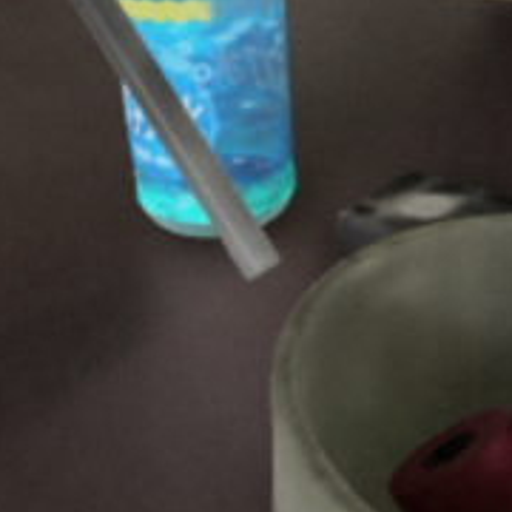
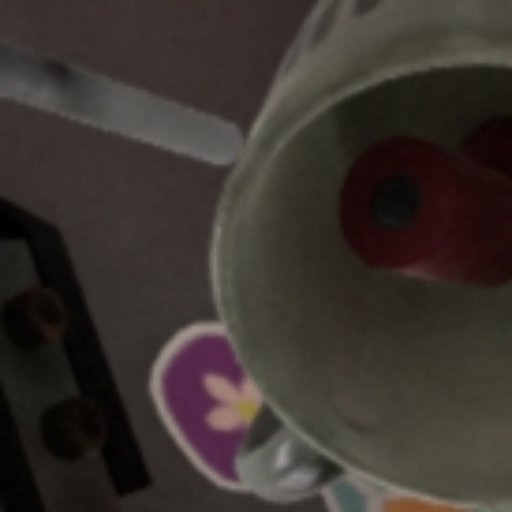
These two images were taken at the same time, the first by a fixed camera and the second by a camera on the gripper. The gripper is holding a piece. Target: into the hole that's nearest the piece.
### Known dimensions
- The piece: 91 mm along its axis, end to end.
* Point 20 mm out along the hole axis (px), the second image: (341, 184)

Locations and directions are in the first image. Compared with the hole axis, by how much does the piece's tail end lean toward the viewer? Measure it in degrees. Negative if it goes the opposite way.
0
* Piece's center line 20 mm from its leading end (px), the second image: (147, 117)
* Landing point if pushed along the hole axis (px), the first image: (399, 483)
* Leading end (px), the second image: (227, 144)
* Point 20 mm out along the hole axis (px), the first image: (381, 344)

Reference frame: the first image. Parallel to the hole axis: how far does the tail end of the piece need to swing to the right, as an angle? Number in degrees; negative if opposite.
-1
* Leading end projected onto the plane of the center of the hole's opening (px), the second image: (352, 186)
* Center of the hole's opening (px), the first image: (449, 449)
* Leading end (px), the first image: (265, 271)
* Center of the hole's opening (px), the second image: (396, 202)
